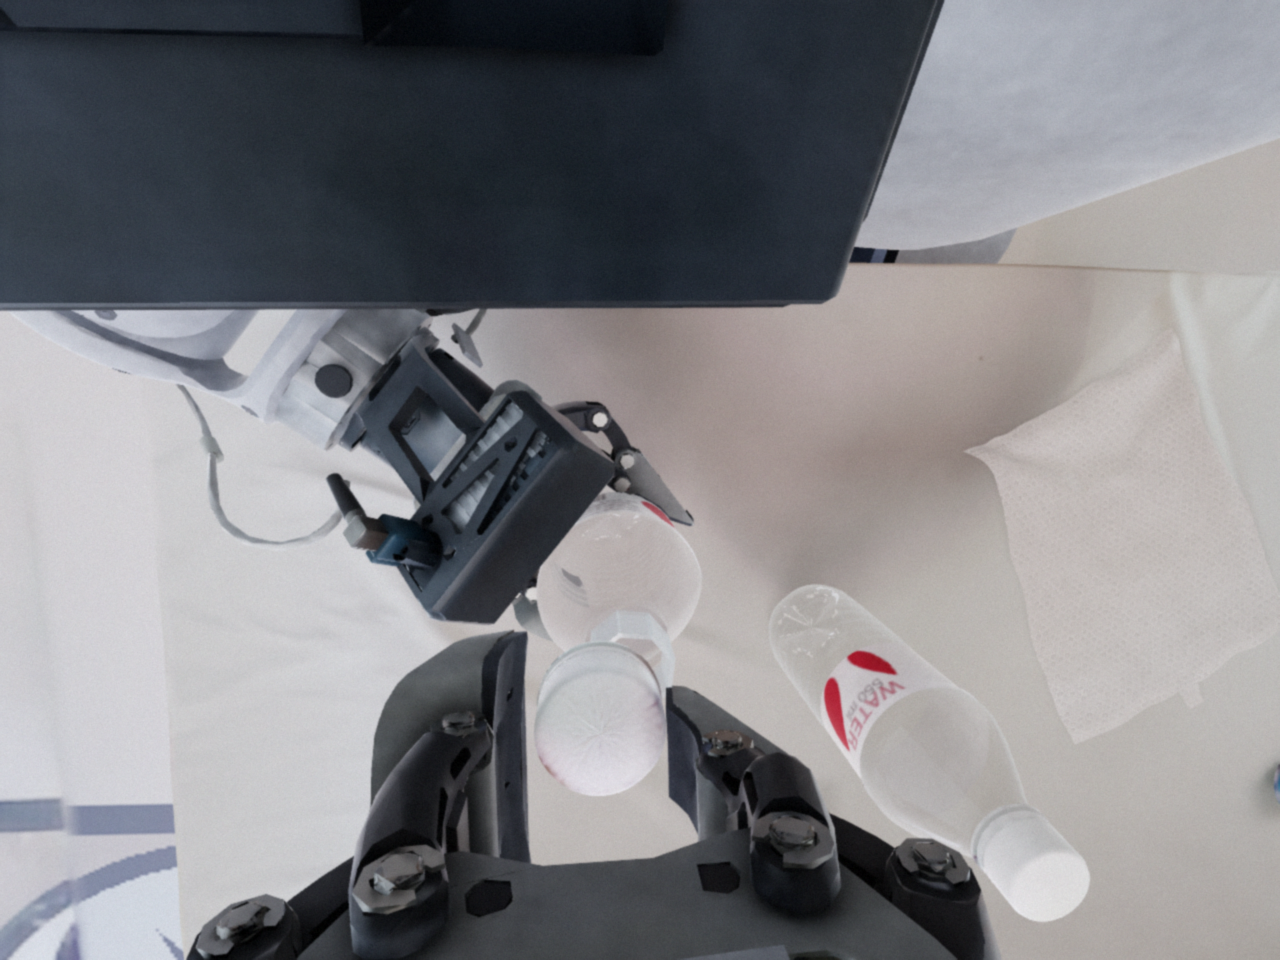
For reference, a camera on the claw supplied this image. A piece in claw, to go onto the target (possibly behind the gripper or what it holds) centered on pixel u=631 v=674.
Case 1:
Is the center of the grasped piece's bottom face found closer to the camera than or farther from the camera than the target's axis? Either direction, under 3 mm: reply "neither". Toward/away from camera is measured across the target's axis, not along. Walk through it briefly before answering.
Leading end at (599, 701), target at (631, 674)
Gap along the axis ≈ 16.7 mm
Pushed straight on, it lands at (599, 670)
Its miss has a component of 7.4 px closer to the camera
Scale that way ≈ 3.06 px/mm
Offset = 7.4 / 3.06 = 2.4 mm
Final answer: neither
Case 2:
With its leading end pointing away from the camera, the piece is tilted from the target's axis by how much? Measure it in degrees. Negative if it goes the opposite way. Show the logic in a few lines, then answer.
Leading end at (599, 701)
10 mm back along its center line: (600, 718)
If it were straight, that would be at (600, 723)
The difference has a component of 5.1 px closer to the camera
At about 3.57 px/mm, that's 5.1 / 3.57 = 1.4 mm
Its tail end leans asin(1.4 / 10) = 8° that way, so its leading end points farther from the camera
Final answer: 8
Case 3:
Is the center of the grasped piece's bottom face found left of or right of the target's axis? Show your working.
Leading end at (599, 701), target at (631, 674)
Gap along the axis ≈ 16.7 mm
Pushed straight on, it lands at (599, 670)
Its miss has a component of 32.3 px left
Scale that way ≈ 3.34 px/mm
Offset = 32.3 / 3.34 = 9.7 mm
Final answer: left
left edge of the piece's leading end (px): (537, 708)
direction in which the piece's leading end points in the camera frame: [-0.08, -0.04, 1.00]
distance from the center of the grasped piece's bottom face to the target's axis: 10.0 mm
